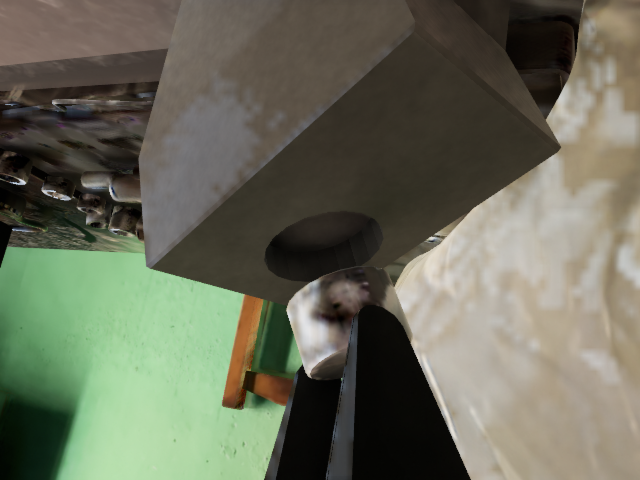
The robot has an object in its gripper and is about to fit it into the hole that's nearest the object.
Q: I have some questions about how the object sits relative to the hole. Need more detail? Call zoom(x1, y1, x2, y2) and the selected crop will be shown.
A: zoom(110, 100, 400, 390)
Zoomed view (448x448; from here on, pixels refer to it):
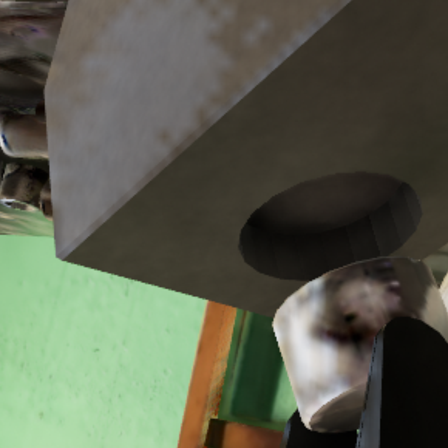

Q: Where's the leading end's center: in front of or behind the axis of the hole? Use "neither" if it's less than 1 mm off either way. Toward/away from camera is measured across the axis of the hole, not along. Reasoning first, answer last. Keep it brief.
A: Leading end at [351, 296], hole at [331, 230]
Gap along the axis ≈ 12.6 mm
Pushed straight in, it lands at [326, 202]
Its miss has a component of 27.8 px toward the viewer
Scale that way ≈ 4.58 px/mm
Offset = 27.8 / 4.58 = 6.1 mm
Answer: In front

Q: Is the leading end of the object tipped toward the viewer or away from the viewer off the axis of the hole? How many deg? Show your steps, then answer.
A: If it were straight, the object would be seen about 62° from end-on
It's seen about 68° from end-on
Its back end leans 68 - 62 = 6° away from the viewer, so its leading end points toward the viewer
Answer: Toward, 6°

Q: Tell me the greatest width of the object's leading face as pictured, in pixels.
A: 167 px

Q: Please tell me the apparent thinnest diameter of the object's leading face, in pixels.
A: 63 px

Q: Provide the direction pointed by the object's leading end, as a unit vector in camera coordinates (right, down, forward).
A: [-0.31, -0.84, 0.45]
